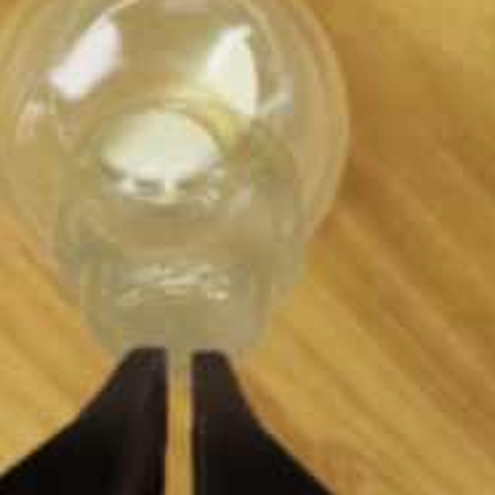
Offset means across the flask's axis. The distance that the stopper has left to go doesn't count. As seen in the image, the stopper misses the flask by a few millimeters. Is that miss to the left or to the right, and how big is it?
To the right, 3.9 mm

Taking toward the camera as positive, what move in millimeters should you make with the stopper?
-1.8 mm

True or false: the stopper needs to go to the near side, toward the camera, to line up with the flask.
False

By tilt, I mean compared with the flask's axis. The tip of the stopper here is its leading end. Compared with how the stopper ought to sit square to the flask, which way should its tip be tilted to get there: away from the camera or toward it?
Away from the camera
